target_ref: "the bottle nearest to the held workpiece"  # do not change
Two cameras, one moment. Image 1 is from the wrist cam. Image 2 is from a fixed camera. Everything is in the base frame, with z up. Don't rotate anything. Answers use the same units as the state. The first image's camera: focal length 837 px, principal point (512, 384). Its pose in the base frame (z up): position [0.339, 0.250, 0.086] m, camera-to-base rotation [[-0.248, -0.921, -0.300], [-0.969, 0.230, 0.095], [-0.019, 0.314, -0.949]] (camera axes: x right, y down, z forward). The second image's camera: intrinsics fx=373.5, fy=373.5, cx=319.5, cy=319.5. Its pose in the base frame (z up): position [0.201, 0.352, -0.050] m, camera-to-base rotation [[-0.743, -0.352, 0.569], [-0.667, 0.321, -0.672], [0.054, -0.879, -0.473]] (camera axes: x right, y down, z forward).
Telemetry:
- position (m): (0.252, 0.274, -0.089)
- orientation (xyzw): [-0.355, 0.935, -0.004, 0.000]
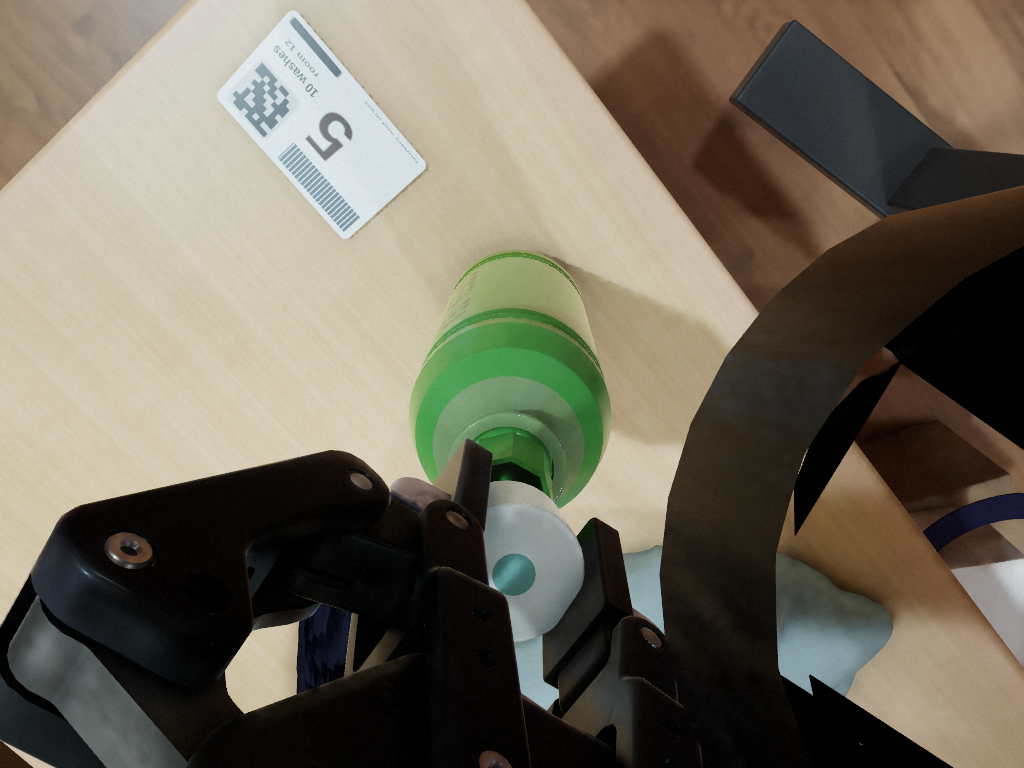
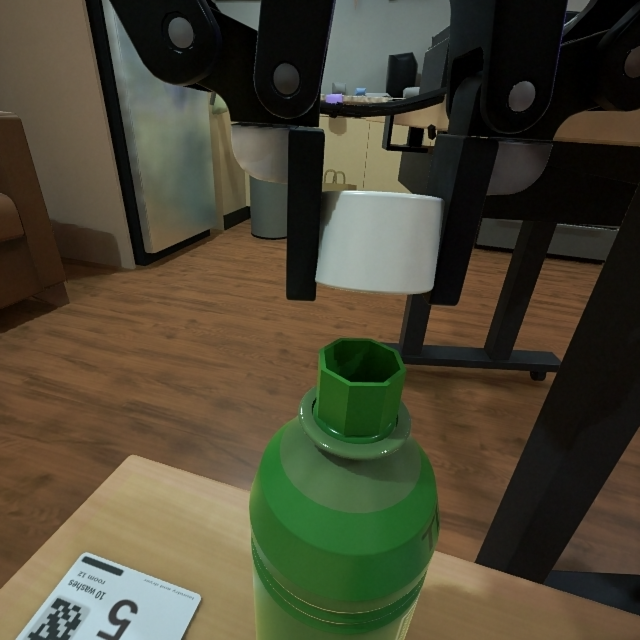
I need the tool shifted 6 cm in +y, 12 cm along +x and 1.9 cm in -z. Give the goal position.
(0.372, 0.334, -0.108)
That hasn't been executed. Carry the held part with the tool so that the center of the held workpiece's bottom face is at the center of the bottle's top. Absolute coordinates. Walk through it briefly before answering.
Now at (0.252, 0.274, -0.089)
Move by (0.000, 0.000, -0.023)
x: 0.252 + 0.000 = 0.252
y: 0.274 + 0.000 = 0.274
z: -0.089 - 0.023 = -0.112
Answer: (0.252, 0.274, -0.112)
